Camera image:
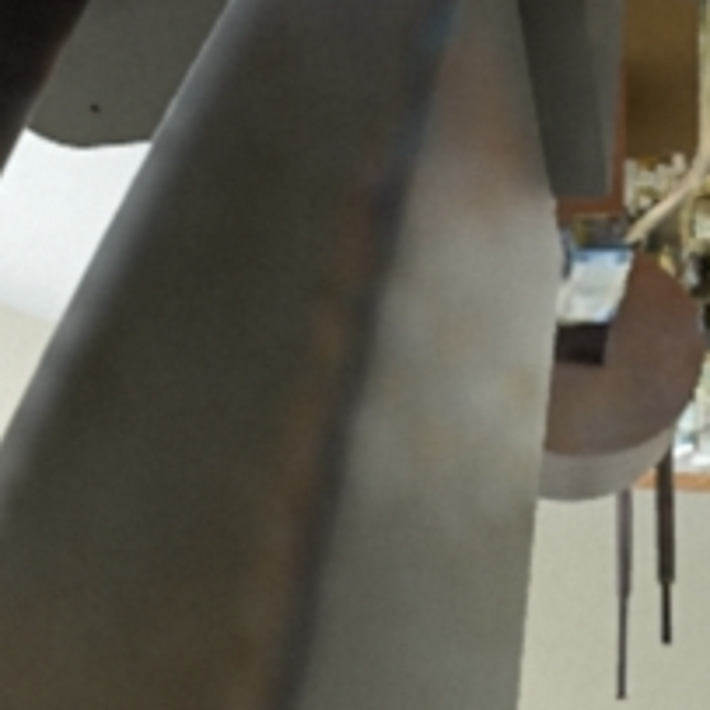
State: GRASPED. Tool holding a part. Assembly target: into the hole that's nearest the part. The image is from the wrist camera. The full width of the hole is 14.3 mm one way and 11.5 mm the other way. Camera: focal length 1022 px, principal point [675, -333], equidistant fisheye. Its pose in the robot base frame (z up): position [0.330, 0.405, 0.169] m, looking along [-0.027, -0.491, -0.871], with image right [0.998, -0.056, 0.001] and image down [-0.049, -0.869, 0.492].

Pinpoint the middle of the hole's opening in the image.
[575, 339]
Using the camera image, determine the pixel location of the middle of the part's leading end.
[580, 302]
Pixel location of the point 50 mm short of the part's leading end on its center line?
[609, 167]
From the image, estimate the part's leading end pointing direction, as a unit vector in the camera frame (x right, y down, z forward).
[-0.16, 0.86, 0.49]
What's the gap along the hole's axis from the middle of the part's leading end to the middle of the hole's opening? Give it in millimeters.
27.1 mm
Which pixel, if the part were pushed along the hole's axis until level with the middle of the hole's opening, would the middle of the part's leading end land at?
[570, 353]
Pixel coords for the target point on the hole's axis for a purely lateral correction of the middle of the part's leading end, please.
[585, 287]
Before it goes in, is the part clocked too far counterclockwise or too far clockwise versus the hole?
counterclockwise
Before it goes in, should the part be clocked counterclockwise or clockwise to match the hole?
clockwise
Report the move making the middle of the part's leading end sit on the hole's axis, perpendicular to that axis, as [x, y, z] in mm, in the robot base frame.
[0.8, -0.2, -3.3]
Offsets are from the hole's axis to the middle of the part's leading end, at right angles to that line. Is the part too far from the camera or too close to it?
Too close to the camera, by 3.4 mm.
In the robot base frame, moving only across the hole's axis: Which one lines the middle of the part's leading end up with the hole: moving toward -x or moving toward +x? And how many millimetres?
+x, 0.8 mm
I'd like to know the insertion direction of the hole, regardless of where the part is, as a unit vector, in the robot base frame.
[-0.20, -0.98, 0.00]
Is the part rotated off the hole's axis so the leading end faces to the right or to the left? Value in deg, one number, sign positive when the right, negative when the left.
-1
